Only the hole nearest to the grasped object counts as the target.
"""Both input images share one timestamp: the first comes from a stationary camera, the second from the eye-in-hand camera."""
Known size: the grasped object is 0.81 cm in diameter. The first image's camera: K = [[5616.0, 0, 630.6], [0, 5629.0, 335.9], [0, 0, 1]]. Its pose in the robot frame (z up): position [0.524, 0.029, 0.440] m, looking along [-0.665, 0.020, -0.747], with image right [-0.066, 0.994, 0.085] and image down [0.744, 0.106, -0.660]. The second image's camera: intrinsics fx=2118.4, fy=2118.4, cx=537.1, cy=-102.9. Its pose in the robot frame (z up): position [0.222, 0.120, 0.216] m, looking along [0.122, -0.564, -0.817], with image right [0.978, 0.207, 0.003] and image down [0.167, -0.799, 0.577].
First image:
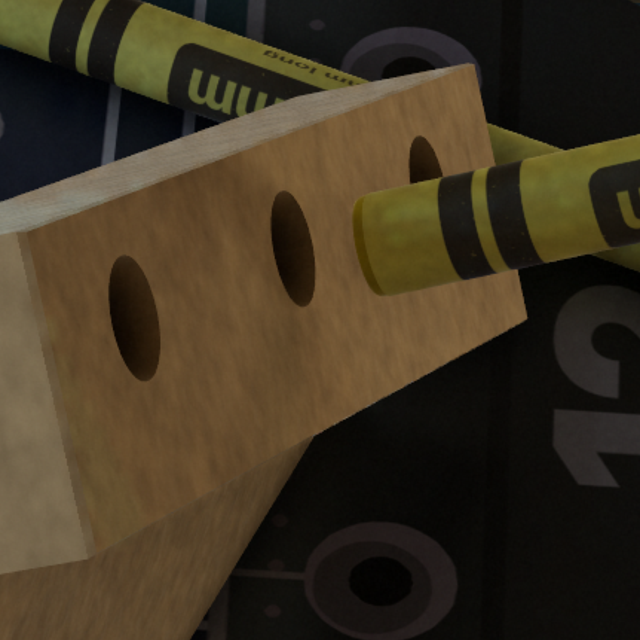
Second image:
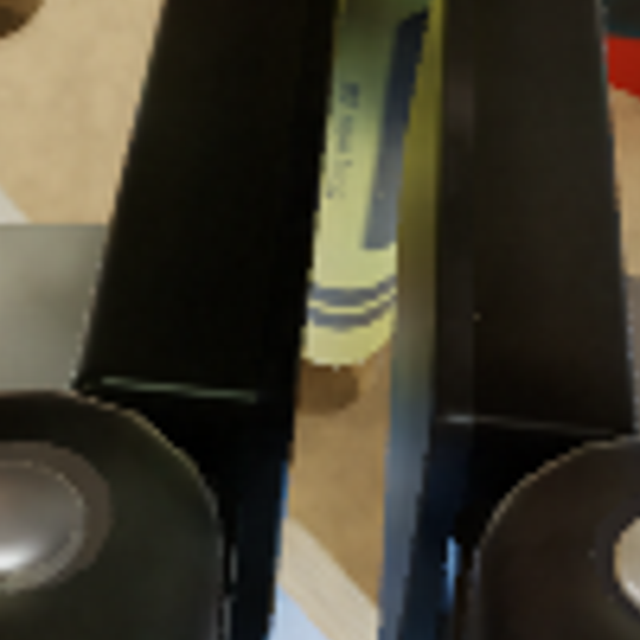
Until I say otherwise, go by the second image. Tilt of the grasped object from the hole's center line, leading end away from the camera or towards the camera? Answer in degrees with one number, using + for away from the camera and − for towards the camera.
-0.7
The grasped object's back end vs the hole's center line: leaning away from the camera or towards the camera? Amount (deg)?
0.7° away
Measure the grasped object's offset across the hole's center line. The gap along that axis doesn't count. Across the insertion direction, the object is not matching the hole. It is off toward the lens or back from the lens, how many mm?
Back from the lens, 0.8 mm.
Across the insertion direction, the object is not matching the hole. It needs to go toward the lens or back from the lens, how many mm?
Toward the lens, 0.8 mm.
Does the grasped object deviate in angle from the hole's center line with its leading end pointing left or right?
Right
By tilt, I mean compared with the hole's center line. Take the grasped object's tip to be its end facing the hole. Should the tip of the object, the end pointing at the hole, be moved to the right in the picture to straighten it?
No
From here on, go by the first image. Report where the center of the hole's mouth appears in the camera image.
(293,248)
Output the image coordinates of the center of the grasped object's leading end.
(367,247)
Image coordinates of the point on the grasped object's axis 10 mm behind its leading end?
(489,221)
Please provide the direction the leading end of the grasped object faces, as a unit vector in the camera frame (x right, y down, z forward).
[-0.95, 0.20, 0.22]
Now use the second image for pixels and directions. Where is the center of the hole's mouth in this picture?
(315,348)
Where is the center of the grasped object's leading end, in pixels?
(335,310)
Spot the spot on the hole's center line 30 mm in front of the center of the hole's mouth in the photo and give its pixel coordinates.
(369,177)
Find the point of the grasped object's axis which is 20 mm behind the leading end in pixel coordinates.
(353,184)
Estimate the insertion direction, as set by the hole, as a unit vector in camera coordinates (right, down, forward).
[-0.19, 0.50, 0.84]
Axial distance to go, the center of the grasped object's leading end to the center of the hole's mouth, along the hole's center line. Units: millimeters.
6.0 mm
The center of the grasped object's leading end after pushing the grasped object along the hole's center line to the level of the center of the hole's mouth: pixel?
(325,339)
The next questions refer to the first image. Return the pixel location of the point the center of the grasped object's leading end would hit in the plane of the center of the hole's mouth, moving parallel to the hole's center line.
(295,260)
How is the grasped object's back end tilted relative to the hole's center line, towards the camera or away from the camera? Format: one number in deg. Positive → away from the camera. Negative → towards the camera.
3.4
